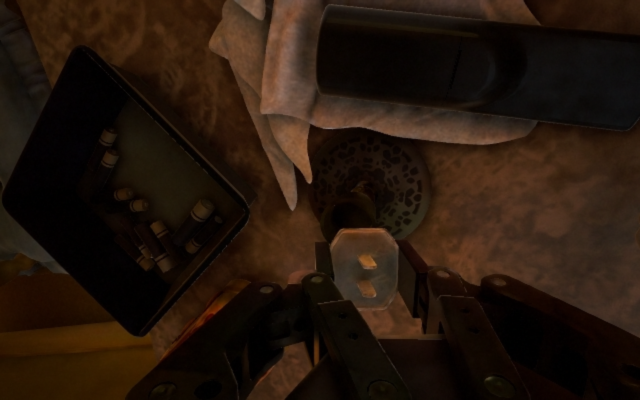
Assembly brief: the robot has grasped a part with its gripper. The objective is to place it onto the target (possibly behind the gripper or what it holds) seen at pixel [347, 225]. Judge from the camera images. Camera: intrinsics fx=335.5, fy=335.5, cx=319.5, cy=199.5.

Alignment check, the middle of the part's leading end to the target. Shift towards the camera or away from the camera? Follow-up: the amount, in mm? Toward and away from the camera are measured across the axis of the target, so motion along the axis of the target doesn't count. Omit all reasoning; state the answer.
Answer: 12 mm towards
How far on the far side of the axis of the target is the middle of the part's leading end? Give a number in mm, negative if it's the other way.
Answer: 12
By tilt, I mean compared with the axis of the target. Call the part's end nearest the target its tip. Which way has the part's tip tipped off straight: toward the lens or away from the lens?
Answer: Away from the lens, by 14°.
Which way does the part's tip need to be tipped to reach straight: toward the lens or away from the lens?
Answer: Toward the lens, by 14°.
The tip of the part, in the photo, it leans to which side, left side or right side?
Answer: left
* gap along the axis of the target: 16 mm
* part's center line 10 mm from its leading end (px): (366, 275)
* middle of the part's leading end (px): (362, 268)
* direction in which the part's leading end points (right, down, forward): [-0.05, -0.11, 0.99]
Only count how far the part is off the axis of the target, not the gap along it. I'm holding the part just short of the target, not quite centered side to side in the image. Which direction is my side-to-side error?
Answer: Rightward.
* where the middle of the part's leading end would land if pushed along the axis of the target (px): (366, 255)
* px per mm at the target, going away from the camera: 1.8
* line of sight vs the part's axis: 20 deg
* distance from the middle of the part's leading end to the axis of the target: 19 mm
